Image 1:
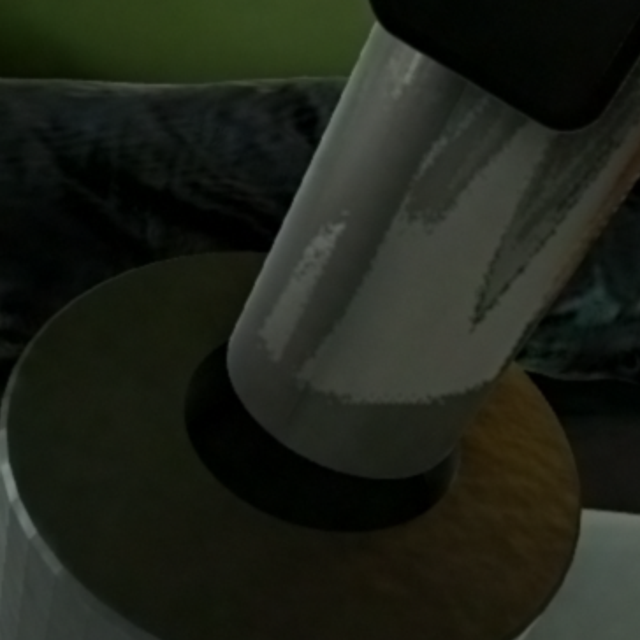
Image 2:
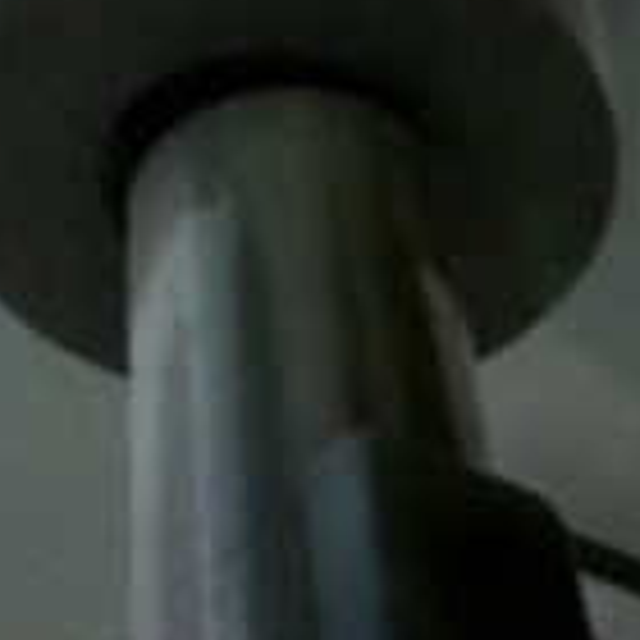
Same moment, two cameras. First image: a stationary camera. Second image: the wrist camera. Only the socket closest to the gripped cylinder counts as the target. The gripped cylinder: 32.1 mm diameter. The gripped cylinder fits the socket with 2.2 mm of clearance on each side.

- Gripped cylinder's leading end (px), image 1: (348, 386)
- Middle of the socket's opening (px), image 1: (332, 416)
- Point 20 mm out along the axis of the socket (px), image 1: (377, 301)
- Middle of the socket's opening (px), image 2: (270, 187)
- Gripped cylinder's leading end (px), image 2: (285, 201)
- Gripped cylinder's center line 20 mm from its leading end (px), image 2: (301, 347)
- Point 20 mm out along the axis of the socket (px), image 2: (259, 327)
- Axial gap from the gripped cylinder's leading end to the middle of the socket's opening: 3.9 mm
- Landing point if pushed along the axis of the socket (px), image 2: (286, 176)
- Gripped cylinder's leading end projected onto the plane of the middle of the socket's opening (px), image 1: (340, 406)

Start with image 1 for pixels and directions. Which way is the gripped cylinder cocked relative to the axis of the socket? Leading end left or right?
Left

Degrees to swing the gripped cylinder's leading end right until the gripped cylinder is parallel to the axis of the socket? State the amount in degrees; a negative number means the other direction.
6

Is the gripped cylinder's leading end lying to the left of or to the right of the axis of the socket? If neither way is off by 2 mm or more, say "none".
none

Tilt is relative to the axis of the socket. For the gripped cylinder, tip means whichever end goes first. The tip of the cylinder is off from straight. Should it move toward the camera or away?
away

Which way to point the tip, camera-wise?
Away from the camera.

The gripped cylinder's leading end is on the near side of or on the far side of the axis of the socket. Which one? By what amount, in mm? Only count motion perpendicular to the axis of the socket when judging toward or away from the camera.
2.3 mm to the far side

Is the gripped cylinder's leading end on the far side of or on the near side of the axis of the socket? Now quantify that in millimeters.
2.3 mm to the far side

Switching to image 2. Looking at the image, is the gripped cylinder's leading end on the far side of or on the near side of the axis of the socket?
Near side

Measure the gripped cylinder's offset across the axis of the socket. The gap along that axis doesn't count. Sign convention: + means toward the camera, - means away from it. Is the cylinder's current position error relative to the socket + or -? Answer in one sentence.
The error is +.

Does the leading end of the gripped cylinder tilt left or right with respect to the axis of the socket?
Left

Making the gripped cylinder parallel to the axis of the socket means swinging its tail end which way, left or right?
Left

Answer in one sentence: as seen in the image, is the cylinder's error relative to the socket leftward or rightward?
Its error is rightward.

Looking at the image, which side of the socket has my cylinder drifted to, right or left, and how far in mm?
Right, 1.6 mm
